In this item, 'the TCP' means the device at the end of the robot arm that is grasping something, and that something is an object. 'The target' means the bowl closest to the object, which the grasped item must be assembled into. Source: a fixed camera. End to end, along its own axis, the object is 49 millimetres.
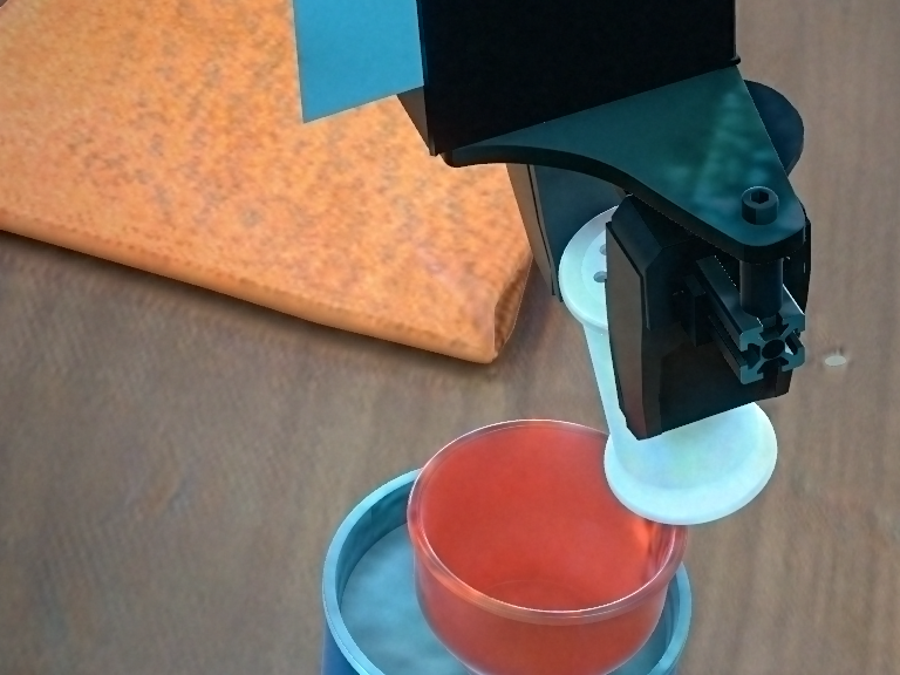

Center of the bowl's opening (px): (548, 515)
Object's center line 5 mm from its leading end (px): (686, 438)
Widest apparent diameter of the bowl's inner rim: 255 px
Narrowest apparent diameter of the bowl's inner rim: 180 px
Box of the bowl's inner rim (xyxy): [422, 426, 674, 609]
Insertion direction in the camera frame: [-0.07, 0.73, 0.68]
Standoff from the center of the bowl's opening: 4.9 mm
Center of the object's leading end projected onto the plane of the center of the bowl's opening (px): (687, 477)
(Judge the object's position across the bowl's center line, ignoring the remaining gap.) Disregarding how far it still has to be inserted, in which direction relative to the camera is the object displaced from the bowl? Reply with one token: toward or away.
away
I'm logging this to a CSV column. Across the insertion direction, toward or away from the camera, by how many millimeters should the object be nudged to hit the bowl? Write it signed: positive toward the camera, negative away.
13.9
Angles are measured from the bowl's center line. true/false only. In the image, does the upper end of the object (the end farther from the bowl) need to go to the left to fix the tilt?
false
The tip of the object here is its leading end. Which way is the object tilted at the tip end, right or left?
Right
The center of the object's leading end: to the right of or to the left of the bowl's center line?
Right
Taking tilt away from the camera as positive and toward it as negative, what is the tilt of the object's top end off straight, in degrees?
-7.6°
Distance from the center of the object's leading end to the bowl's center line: 26.2 mm
